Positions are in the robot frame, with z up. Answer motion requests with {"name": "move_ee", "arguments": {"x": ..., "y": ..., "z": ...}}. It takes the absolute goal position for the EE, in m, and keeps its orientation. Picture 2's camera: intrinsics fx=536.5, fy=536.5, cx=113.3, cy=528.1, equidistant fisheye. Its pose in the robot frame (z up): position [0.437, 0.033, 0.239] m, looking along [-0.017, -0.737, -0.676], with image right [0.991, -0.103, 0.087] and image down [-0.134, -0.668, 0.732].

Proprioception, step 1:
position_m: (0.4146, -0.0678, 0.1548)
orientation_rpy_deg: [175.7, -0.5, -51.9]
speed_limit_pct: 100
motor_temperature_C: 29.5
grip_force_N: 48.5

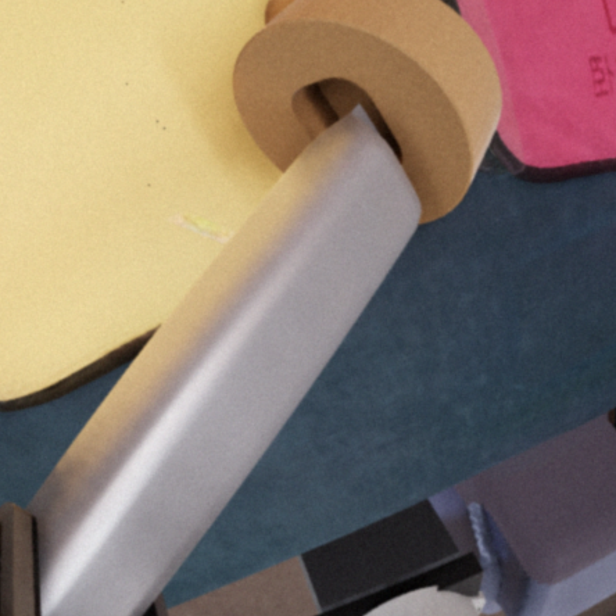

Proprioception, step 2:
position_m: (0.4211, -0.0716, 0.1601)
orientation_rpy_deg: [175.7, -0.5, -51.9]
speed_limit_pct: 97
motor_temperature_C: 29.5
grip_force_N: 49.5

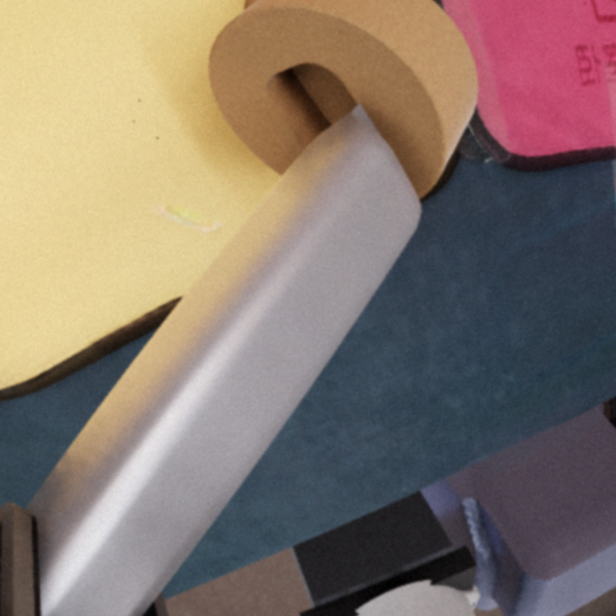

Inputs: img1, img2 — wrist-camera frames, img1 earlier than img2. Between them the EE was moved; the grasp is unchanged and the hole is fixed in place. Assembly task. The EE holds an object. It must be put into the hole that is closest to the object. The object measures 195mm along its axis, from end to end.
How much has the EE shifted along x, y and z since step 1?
(0.0065, -0.0038, 0.0053)
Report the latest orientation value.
[175.7, -0.5, -51.9]
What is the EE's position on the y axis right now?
-0.0716 m
